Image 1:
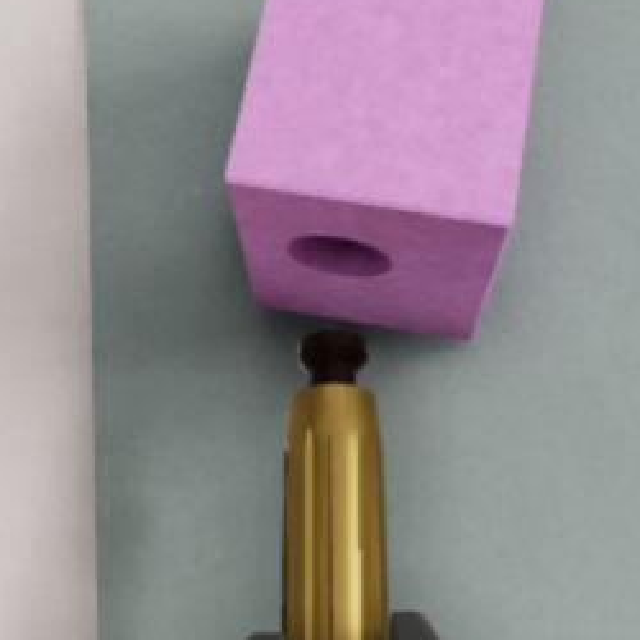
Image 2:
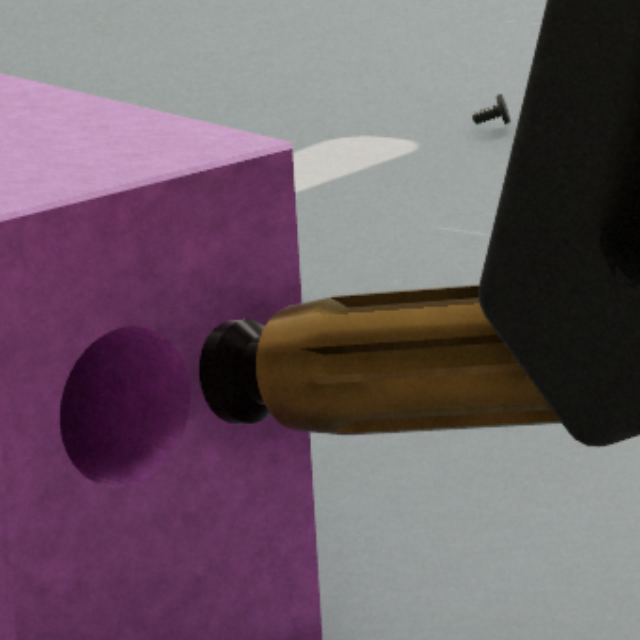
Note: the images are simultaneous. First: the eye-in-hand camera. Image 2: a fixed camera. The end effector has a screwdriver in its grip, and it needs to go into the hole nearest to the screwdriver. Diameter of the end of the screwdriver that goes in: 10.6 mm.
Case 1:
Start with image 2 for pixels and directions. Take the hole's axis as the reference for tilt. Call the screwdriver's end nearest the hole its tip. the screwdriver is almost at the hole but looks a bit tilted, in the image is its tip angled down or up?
its tip is angled down.
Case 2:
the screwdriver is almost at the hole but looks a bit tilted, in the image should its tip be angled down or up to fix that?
its tip should be angled up.
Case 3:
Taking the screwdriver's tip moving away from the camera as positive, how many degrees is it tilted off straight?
-5°
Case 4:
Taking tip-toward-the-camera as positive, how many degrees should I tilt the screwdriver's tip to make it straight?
-5 degrees
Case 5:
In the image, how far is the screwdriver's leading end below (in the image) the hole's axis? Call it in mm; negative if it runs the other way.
-5
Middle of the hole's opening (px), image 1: (339, 257)
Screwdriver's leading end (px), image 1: (332, 344)
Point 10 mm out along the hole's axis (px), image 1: (324, 336)
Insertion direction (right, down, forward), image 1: [0.18, -0.92, 0.35]
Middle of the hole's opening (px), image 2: (125, 406)
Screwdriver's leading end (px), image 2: (231, 372)
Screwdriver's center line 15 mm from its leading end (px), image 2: (377, 362)
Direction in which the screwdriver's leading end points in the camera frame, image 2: [-0.69, 0.04, 0.72]
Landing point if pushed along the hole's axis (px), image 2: (136, 345)
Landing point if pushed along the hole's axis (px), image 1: (351, 244)
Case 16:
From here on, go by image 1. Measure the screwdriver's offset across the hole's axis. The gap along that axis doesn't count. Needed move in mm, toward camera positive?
-5 mm
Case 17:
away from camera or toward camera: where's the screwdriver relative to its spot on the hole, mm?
toward camera, 5 mm
